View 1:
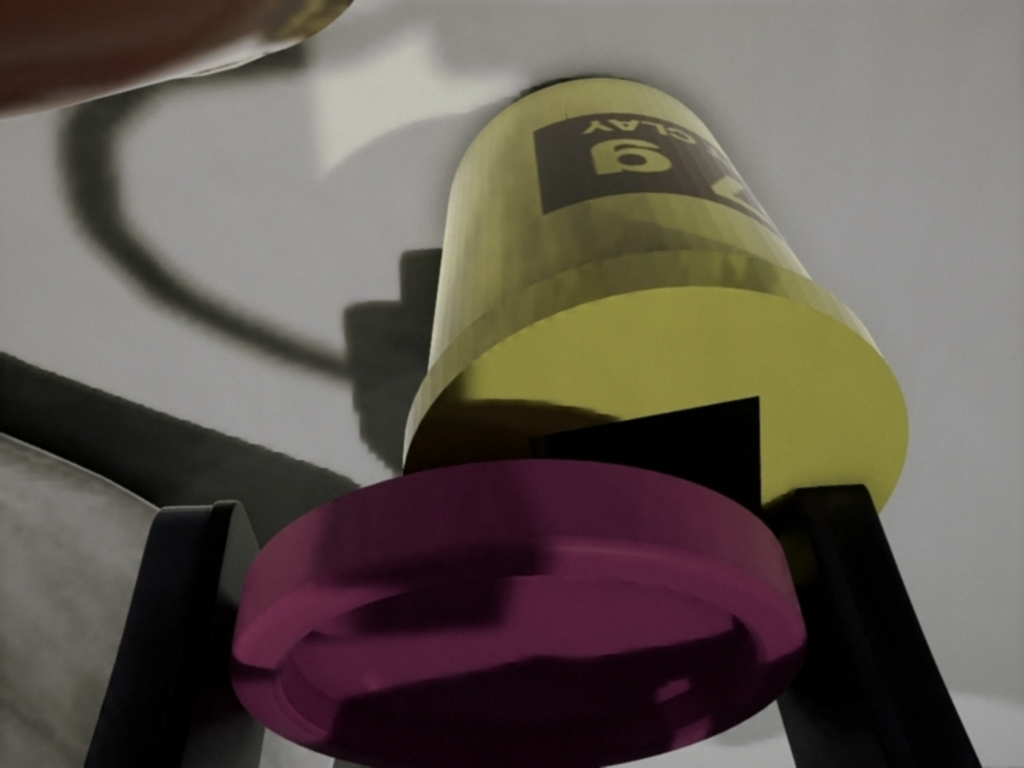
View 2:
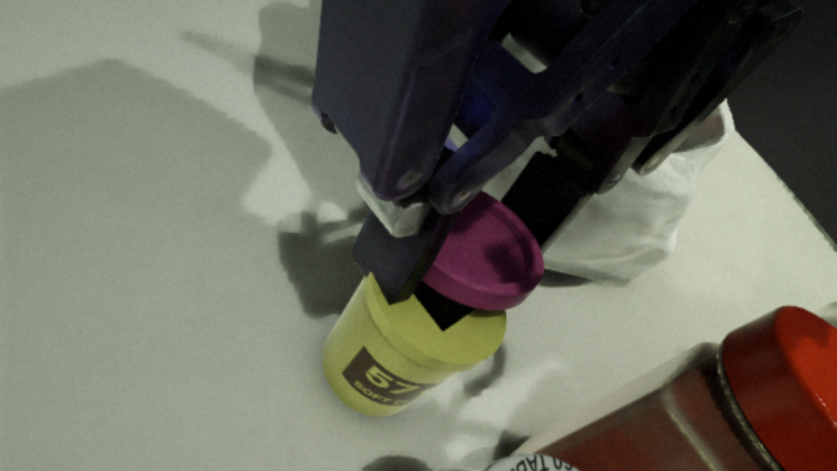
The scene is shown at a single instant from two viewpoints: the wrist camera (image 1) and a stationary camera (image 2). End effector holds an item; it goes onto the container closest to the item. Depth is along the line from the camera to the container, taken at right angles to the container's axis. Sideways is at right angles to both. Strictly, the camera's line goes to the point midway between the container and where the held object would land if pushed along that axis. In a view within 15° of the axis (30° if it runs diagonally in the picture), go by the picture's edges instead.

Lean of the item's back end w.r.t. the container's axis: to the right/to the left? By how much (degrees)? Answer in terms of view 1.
left, 1.5°
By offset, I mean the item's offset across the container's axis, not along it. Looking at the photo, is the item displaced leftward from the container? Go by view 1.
Yes
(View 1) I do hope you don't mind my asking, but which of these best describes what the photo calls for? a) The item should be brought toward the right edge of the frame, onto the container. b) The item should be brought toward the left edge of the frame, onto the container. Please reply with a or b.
a
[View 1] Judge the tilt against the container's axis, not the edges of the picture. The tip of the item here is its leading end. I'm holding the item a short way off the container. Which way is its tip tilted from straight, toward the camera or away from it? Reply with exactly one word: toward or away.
toward
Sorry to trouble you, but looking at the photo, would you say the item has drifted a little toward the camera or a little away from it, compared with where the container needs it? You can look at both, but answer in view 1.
away
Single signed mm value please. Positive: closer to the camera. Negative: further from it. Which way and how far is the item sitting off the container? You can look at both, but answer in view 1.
-9.1
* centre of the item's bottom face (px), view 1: [517, 615]
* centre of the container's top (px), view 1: [652, 492]
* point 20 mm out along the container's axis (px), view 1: [700, 696]
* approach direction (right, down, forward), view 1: [-0.05, -0.66, 0.75]
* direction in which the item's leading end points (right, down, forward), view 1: [-0.05, -0.76, 0.65]
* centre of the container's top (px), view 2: [442, 291]
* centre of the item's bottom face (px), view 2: [462, 245]
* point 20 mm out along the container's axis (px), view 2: [479, 252]
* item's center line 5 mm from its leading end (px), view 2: [469, 234]
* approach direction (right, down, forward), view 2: [-0.47, 0.60, 0.65]
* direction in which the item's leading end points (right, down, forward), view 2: [-0.41, 0.70, 0.58]
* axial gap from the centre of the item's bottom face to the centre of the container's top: 5.0 mm
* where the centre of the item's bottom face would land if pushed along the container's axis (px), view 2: [453, 254]
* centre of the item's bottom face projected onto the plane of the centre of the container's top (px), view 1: [514, 571]
